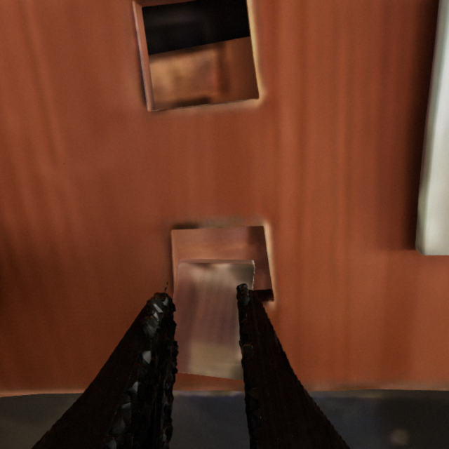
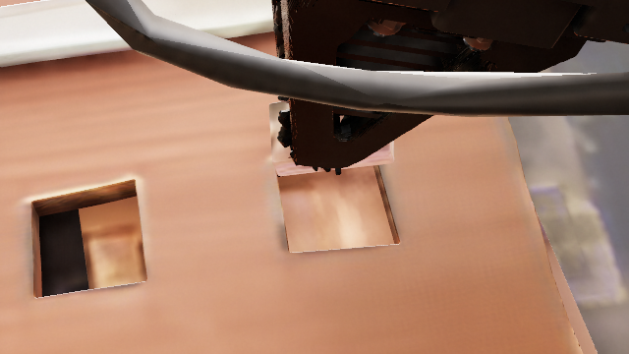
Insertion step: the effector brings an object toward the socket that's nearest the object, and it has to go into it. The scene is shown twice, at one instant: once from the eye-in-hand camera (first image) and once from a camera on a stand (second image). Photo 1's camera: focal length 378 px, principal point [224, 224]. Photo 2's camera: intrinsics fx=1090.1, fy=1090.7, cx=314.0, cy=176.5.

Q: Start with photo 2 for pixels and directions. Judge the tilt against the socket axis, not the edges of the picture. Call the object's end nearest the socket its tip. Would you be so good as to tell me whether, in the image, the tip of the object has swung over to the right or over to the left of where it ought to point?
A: It has swung 12° over to the right.
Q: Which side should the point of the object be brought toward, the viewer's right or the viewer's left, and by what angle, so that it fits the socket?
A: The viewer's left, 12°
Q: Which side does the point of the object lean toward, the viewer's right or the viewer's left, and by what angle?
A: The viewer's right, 12°
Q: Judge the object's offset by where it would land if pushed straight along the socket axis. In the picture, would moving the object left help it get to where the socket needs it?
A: Yes
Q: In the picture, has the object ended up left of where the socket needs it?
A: No
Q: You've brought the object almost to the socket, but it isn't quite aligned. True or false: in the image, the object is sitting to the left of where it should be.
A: False
